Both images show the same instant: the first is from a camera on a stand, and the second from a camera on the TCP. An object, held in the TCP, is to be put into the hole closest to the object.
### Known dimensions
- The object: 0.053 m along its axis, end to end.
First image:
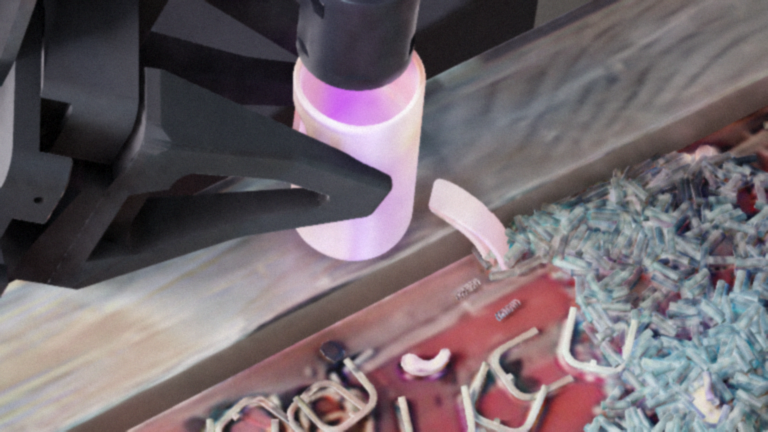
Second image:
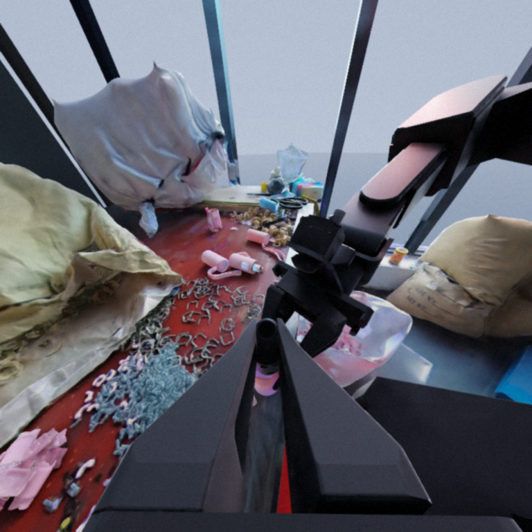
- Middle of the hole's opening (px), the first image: (359, 76)
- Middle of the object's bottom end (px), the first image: (354, 47)
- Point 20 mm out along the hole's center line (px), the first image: (362, 24)
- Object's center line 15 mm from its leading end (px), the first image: (359, 5)
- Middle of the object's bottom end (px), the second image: (267, 356)
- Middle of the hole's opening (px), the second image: (265, 359)
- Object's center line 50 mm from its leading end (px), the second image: (266, 330)
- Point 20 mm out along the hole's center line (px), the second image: (264, 349)
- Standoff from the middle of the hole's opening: 8 mm
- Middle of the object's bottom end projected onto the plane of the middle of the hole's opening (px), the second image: (267, 359)
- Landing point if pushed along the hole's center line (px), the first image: (353, 68)

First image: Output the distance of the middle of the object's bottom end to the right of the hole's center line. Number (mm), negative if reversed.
-2

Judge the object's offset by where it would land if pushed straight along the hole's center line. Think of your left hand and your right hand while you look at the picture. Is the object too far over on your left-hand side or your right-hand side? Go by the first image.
It's too far over on the left-hand side.

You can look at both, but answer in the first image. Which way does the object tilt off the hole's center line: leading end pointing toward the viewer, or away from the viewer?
Toward

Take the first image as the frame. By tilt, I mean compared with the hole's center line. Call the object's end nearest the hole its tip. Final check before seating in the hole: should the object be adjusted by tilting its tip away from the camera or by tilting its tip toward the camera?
It should be adjusted by tilting its tip 3° away from the camera.

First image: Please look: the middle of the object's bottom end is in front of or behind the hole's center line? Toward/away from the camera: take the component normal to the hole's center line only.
Behind

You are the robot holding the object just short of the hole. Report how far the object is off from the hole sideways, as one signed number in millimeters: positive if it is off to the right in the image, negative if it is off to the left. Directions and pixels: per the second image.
+3 mm

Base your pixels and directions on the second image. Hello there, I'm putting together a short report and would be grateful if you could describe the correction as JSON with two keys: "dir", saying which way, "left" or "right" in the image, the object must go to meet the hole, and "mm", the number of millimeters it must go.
{"dir": "left", "mm": 3}
